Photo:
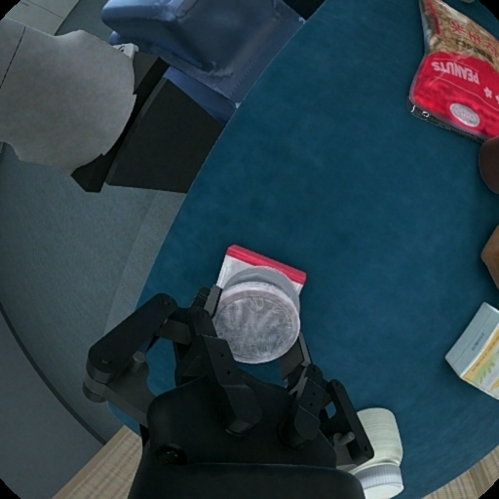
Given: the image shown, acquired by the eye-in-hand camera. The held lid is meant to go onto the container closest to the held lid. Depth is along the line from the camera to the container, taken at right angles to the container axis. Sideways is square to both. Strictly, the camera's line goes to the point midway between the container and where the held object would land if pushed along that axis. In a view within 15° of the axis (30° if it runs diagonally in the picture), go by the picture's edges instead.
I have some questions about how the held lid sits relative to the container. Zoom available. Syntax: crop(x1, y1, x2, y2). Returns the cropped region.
crop(180, 250, 310, 380)
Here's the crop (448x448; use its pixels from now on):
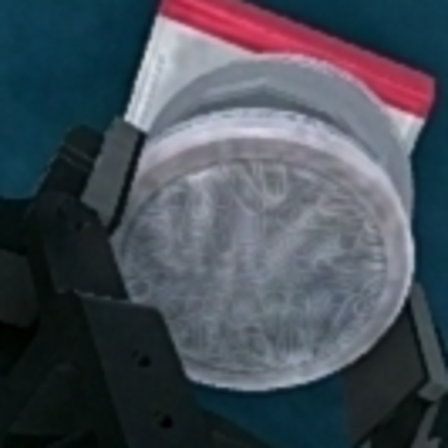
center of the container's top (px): (262, 212)
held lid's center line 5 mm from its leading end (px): (253, 262)
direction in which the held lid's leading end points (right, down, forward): [0.02, -0.26, 0.97]
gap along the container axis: 9.3 mm
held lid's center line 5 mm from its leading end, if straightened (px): (247, 259)

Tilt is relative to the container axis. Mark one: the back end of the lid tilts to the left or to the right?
right

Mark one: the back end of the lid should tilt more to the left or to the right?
left

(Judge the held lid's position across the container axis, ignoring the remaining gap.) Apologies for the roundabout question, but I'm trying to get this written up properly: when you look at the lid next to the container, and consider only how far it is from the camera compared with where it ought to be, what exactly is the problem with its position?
It's too far from the camera

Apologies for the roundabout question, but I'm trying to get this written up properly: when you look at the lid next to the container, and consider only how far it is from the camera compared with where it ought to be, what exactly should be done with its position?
Move it closer to the camera
